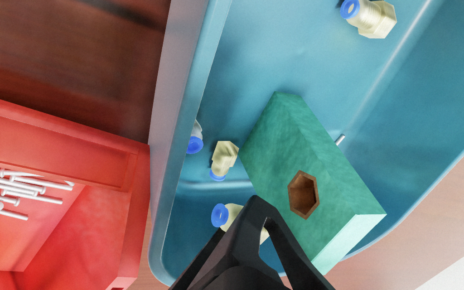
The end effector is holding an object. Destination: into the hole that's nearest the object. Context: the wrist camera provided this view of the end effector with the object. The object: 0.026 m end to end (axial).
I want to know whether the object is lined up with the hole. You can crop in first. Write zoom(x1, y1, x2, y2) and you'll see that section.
zoom(170, 120, 340, 290)
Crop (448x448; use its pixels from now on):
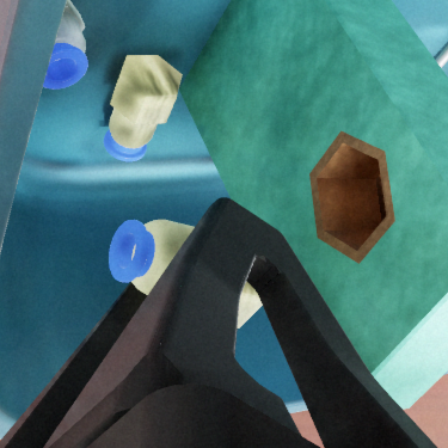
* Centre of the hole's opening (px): (349, 196)
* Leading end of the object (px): (243, 276)
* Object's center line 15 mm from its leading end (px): (176, 261)
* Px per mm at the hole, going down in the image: 5.4
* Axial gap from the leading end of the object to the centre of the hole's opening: 19.5 mm
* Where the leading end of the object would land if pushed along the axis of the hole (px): (325, 273)
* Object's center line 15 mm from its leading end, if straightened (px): (173, 279)
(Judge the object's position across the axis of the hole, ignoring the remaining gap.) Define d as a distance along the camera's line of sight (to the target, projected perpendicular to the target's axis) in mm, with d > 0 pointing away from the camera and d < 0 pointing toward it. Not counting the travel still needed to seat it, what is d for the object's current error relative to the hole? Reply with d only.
7.7
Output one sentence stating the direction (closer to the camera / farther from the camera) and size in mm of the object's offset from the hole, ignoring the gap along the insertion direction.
The object is 7.7 mm farther from the camera.
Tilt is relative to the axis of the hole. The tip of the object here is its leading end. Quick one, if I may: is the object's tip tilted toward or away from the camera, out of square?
Away
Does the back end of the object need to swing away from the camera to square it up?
Yes
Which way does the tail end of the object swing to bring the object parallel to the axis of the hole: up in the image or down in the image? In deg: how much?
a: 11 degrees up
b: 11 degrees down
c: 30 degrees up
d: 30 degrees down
b
